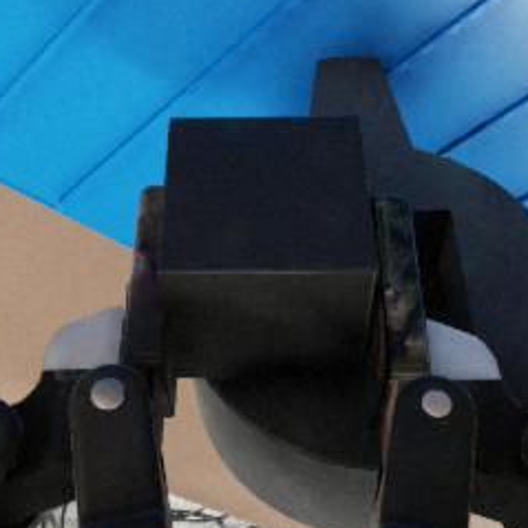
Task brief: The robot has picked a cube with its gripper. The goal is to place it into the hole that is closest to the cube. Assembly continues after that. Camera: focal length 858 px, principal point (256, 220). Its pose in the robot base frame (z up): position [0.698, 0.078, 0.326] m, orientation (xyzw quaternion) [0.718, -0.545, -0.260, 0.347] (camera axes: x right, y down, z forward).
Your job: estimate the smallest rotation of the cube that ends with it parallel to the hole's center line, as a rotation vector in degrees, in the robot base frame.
[0, 0, 2]

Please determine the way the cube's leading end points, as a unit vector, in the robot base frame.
[-0.96, -0.28, 0.00]

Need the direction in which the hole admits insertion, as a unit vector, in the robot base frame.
[-0.95, -0.31, 0.00]

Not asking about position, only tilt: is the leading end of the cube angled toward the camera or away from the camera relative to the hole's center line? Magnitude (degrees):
0°

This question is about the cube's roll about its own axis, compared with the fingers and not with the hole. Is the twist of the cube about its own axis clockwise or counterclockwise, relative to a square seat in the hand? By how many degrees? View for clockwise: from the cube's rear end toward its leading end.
1° counterclockwise

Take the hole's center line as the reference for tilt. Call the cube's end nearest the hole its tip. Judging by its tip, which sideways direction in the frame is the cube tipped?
Left

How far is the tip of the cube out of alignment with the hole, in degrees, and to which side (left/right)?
2 degrees, left

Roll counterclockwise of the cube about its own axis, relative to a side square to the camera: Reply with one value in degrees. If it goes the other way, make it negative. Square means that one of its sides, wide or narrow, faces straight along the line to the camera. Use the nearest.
+1

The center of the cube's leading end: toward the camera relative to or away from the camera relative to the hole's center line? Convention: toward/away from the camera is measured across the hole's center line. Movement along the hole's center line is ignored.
toward
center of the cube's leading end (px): (266, 301)
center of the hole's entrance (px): (373, 282)
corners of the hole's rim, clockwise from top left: (281, 214), (450, 209), (480, 359), (286, 364)
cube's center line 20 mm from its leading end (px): (265, 241)
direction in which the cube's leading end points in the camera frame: [0.01, 0.63, 0.78]
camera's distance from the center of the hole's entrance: 18.1 cm
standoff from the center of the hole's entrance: 0.20 cm
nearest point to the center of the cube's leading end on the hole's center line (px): (374, 276)
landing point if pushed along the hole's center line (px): (266, 306)
